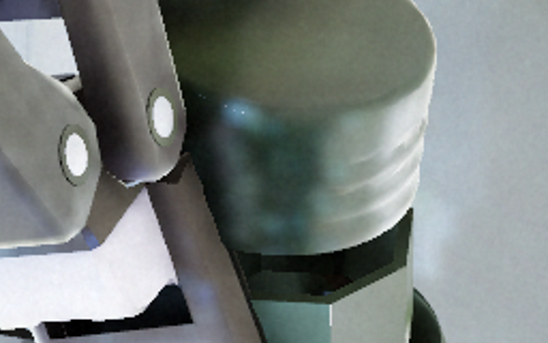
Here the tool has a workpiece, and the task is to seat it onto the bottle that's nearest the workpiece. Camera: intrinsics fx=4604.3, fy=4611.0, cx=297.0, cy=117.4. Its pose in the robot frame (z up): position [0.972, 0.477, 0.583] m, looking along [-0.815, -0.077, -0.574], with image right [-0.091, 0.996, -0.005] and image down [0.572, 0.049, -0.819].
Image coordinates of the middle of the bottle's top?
(293, 230)
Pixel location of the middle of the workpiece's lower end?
(266, 168)
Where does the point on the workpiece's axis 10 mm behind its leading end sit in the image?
(276, 86)
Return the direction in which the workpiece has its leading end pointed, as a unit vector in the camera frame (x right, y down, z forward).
[-0.11, 0.83, 0.55]
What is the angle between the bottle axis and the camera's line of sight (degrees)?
54
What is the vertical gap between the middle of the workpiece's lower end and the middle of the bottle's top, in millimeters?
5.1
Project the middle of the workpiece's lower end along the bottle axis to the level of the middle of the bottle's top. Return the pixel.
(266, 208)
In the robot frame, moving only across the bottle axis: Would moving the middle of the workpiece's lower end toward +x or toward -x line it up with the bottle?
+x
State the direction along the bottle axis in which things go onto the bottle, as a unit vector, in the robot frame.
[0.00, 0.00, -1.00]
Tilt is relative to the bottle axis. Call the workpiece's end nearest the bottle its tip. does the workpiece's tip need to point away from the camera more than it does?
yes
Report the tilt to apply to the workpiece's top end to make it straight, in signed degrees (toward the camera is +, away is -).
+2°
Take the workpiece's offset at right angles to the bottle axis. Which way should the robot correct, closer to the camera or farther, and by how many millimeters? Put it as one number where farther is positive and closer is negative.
-3.9 mm
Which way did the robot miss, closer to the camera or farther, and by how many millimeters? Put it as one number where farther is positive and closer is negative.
+3.9 mm
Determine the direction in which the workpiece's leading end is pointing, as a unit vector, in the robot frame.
[0.04, -0.11, -0.99]
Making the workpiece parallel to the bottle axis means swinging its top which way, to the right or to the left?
Left
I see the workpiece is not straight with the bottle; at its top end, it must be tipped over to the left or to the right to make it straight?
It must be tipped to the left.
